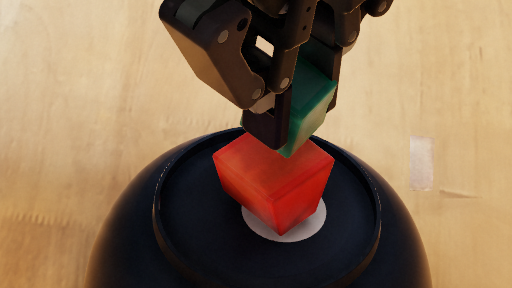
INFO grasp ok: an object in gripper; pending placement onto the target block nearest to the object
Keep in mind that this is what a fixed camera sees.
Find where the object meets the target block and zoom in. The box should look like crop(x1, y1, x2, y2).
crop(170, 38, 420, 288)
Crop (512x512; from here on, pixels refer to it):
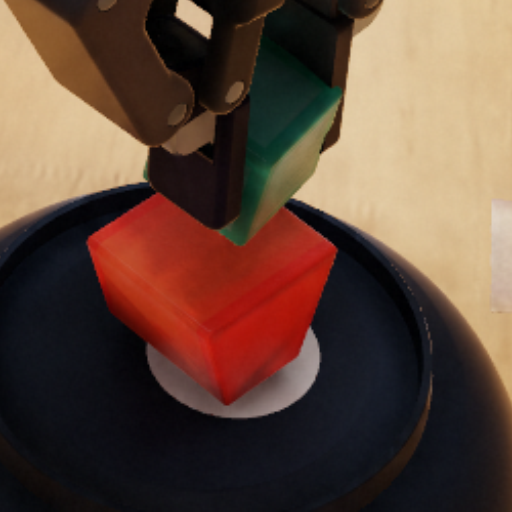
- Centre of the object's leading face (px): (228, 175)
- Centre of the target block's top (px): (212, 241)
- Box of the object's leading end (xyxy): [138, 102, 316, 251]
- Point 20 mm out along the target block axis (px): (219, 176)
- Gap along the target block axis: 14.5 mm
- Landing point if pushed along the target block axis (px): (223, 222)
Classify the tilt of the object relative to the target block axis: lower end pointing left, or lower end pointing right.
Left
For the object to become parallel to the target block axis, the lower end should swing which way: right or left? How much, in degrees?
Right, 7°
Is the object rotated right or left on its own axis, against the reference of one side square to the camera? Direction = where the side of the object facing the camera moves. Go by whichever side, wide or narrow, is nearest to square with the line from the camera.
Left
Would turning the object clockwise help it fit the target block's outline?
Yes.
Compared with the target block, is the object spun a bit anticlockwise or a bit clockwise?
anticlockwise
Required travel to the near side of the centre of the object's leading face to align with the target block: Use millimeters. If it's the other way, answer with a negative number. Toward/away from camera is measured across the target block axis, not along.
5.9
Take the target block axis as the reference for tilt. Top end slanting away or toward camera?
toward
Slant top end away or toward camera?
away
